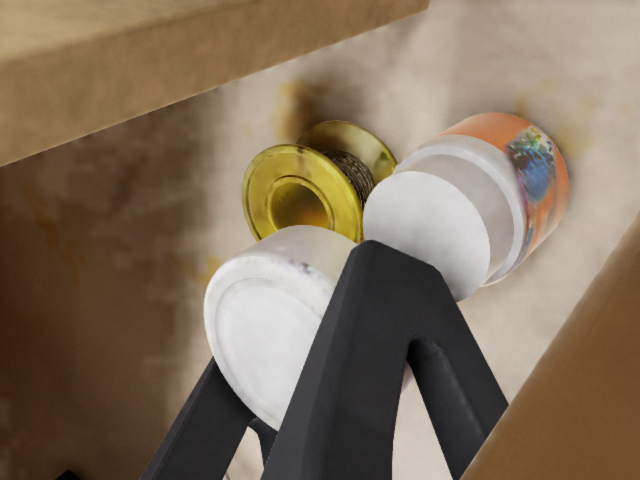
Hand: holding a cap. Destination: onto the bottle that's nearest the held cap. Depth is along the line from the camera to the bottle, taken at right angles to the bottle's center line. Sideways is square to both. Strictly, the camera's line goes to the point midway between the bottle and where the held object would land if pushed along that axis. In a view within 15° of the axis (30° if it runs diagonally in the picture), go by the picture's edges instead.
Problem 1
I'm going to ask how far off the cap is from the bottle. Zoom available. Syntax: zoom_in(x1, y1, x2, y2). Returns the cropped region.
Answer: zoom_in(130, 100, 490, 460)
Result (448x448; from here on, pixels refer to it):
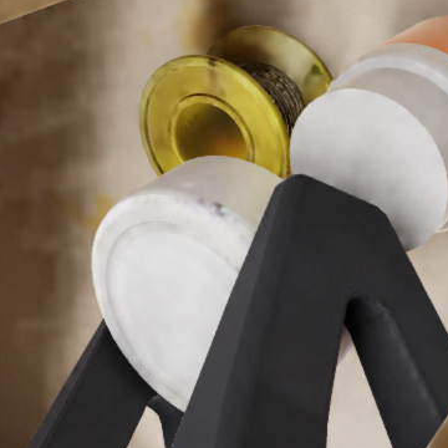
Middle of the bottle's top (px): [365, 174]
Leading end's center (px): [248, 271]
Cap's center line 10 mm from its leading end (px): [202, 311]
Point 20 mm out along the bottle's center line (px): [291, 237]
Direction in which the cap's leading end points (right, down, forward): [0.55, -0.39, 0.73]
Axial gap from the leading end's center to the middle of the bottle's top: 21.0 mm
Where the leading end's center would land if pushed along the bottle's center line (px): [327, 203]
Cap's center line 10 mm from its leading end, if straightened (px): [203, 310]
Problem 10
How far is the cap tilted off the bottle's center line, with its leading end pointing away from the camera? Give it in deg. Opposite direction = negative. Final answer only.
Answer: -0.7
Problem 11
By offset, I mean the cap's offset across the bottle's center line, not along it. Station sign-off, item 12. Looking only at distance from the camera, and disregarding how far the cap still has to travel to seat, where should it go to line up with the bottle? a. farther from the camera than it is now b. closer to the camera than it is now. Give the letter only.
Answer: b
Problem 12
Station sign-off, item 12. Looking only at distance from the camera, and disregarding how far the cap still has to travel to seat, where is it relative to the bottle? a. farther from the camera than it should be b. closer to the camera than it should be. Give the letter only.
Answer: a
